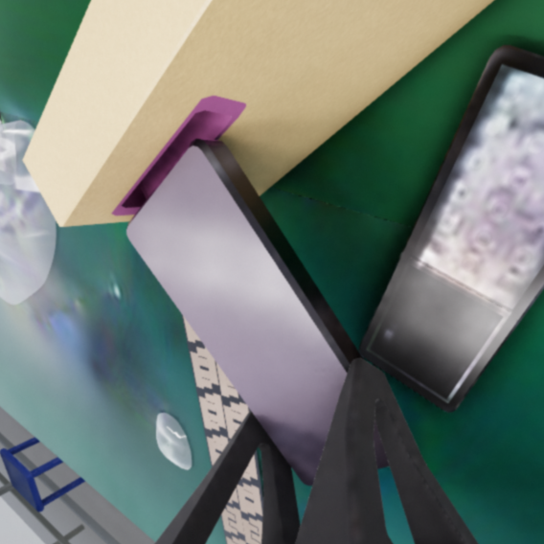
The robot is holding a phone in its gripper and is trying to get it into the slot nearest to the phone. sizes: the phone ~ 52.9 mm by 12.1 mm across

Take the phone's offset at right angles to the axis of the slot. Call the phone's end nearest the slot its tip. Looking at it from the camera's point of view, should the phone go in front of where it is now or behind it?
front
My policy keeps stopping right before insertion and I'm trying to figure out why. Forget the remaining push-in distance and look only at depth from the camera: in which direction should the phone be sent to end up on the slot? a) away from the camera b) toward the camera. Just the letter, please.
b
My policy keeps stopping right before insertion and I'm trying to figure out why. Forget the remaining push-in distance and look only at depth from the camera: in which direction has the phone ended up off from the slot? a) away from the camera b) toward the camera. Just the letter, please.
a
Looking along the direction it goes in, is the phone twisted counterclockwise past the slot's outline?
No.
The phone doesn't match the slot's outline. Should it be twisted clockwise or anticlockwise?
anticlockwise
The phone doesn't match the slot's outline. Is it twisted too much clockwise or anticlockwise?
clockwise
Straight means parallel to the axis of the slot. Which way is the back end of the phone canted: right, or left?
It's canted right.
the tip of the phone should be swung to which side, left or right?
right
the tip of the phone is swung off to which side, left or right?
left
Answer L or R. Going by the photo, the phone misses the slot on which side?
L
